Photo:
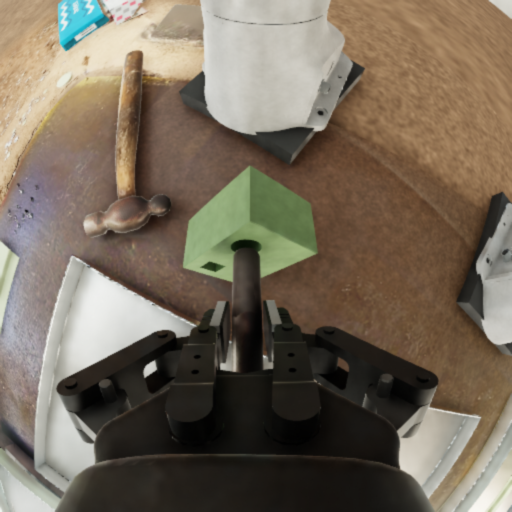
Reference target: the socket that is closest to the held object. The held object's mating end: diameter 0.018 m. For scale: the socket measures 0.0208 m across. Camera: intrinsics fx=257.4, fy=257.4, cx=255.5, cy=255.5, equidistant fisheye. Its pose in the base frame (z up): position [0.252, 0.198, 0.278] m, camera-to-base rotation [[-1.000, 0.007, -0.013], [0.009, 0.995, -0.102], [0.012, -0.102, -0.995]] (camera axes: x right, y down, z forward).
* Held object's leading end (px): (246, 252)
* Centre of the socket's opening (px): (246, 247)
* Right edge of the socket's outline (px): (262, 247)
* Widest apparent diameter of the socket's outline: 31 px
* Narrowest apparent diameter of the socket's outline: 15 px
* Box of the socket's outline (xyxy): [230, 239, 261, 254]
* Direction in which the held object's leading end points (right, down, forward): [-0.02, -0.89, 0.45]
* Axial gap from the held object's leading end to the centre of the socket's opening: 2.5 mm
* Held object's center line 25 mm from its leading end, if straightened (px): (246, 288)
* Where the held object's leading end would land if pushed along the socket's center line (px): (246, 249)

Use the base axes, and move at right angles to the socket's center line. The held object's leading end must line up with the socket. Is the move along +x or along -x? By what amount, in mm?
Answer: +x, 0.1 mm

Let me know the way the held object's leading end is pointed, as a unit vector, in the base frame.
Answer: [0.01, -0.93, -0.36]

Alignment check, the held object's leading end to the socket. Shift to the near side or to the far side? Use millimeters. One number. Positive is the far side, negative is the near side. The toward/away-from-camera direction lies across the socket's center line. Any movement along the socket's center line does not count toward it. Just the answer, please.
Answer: -3.4

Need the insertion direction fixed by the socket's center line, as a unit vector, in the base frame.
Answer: [0.00, -0.94, -0.35]
